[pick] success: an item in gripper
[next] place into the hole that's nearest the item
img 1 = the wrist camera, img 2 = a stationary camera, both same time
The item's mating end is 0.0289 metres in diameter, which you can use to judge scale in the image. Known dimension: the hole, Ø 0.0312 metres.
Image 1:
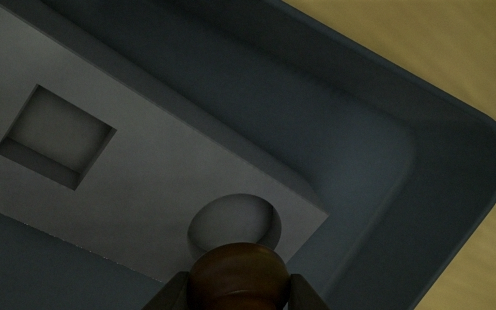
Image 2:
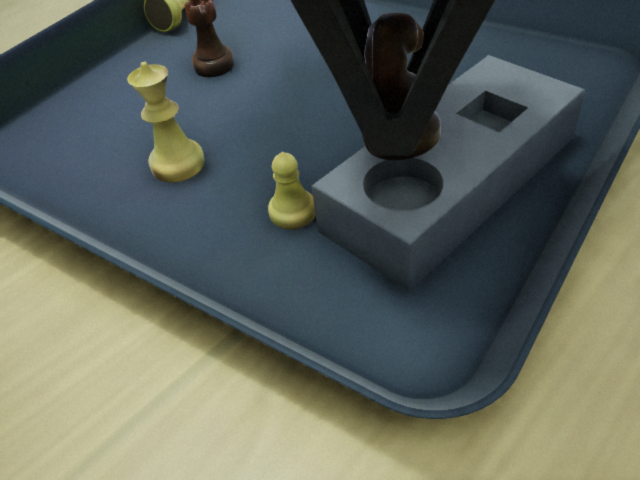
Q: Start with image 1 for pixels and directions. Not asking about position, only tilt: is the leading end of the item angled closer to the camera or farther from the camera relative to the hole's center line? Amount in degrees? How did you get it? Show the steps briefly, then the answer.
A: If it were straight, the item would be seen about 43° from end-on
It's seen about 50° from end-on
Its tail end leans 50 - 43 = 7° farther from the camera, so its leading end points closer to the camera
Answer: Closer, 7 degrees
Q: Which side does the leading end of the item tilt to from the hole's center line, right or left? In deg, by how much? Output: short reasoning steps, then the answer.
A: Leading end at [237, 276]
10 mm back along its center line: [241, 307]
If it were straight, that would be at [244, 303]
The difference has a component of 4.4 px left
At about 3.86 px/mm, that's 4.4 / 3.86 = 1.1 mm
Its tail end leans asin(1.1 / 10) = 6° that way, so its leading end points right
Answer: Right, 6 degrees
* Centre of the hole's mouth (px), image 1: [235, 235]
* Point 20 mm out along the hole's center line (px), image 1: [248, 277]
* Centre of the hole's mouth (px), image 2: [402, 182]
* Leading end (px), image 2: [402, 139]
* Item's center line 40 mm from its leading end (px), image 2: [386, 37]
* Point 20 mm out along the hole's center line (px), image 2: [402, 141]
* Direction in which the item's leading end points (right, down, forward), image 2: [0.22, 0.74, 0.64]
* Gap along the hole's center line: 18.8 mm
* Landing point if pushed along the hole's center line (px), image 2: [402, 177]
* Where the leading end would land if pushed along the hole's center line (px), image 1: [226, 236]
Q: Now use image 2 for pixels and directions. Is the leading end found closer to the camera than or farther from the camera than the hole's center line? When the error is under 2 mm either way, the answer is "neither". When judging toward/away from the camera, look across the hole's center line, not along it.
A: Farther
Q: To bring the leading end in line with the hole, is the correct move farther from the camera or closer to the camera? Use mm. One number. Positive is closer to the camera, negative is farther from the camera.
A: 2.9
